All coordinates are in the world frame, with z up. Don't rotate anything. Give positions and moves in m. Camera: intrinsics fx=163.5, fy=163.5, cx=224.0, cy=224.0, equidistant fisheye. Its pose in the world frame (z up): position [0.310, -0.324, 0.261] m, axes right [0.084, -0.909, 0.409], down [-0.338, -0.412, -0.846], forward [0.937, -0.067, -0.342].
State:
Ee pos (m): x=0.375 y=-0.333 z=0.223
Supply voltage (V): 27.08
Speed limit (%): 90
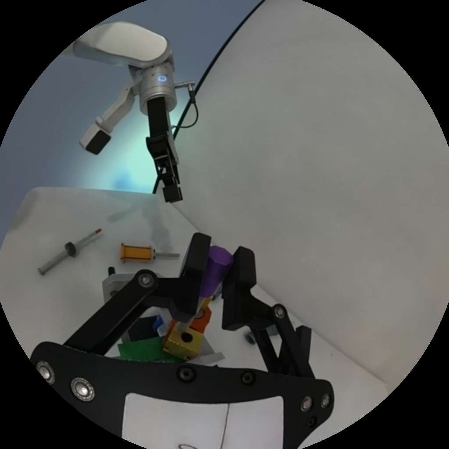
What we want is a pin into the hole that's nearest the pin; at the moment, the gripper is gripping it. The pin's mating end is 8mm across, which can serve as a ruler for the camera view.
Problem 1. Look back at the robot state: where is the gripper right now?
x=0.375 y=-0.333 z=0.223

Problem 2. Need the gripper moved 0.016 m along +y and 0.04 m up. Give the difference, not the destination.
x=0.000 y=0.016 z=0.040

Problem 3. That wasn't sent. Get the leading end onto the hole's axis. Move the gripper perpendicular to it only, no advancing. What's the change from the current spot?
x=-0.002 y=-0.007 z=0.000
